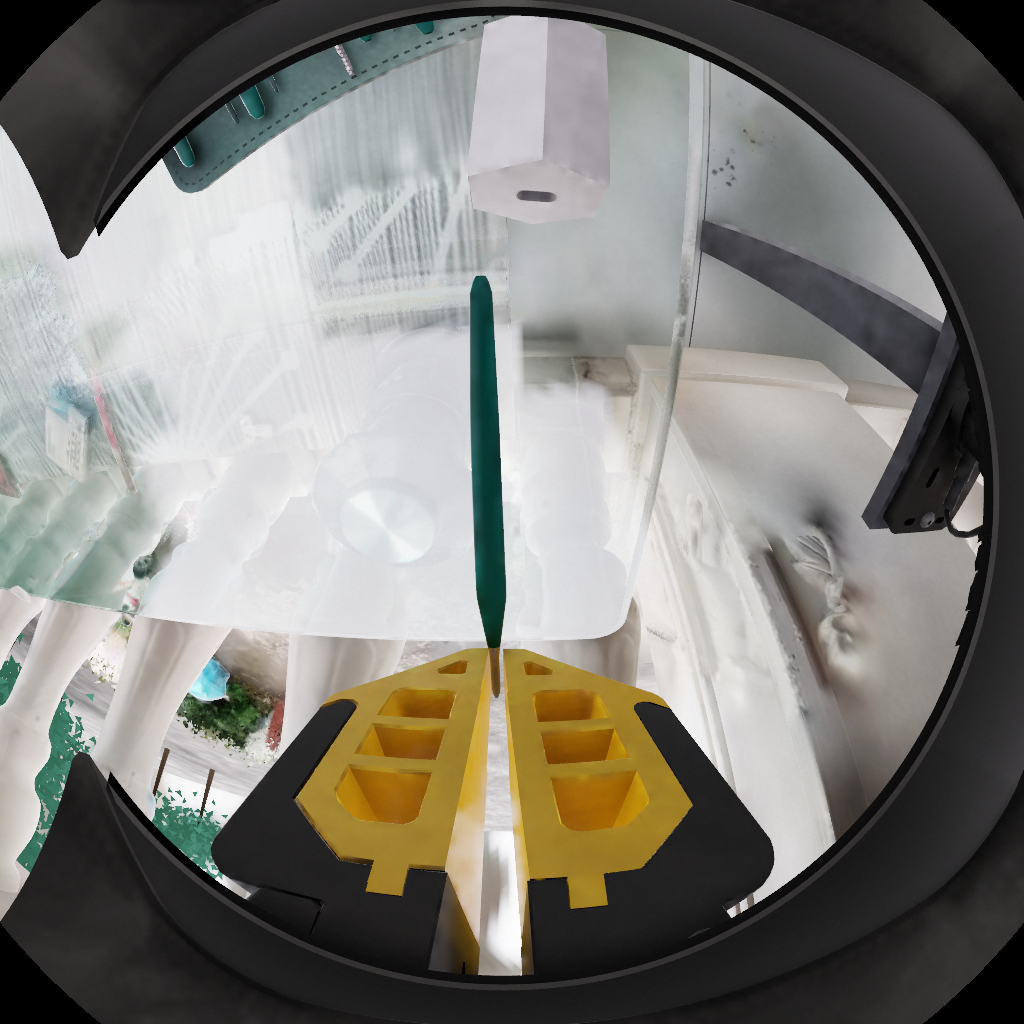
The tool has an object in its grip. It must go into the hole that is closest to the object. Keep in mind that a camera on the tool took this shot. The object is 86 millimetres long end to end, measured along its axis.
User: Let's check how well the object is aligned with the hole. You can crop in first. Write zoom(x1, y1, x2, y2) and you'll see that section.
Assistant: zoom(290, 110, 650, 470)
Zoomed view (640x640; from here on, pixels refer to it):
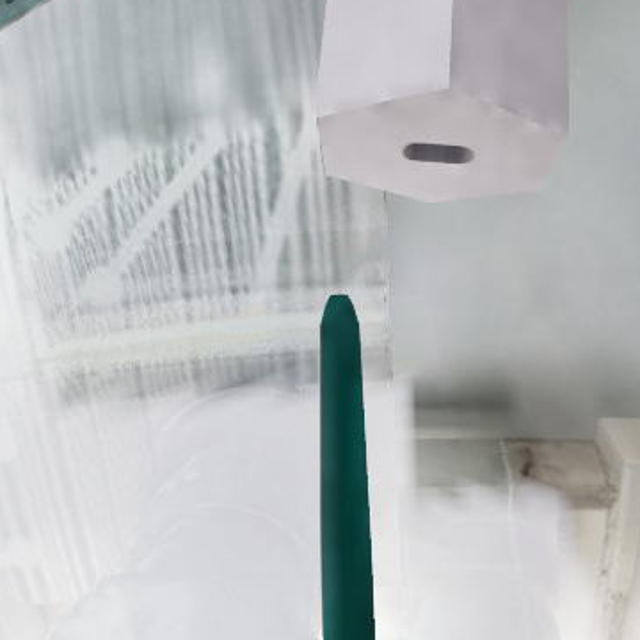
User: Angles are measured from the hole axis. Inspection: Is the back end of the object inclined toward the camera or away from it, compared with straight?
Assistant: The back end is inclined 6° away from the camera.
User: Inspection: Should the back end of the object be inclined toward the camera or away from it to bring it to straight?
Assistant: The back end should be inclined 6° toward the camera.
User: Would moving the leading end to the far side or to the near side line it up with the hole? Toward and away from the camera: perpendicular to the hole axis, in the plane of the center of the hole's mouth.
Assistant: Far side
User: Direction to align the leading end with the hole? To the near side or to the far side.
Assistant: Far side
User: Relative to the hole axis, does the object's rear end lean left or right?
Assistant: Right
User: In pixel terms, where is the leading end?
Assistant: (338, 295)
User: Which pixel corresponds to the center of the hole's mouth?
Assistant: (437, 153)
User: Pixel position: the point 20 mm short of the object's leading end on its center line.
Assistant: (345, 501)
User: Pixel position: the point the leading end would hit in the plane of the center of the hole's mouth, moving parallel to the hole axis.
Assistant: (350, 129)
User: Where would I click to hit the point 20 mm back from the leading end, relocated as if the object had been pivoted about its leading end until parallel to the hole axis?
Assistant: (327, 501)
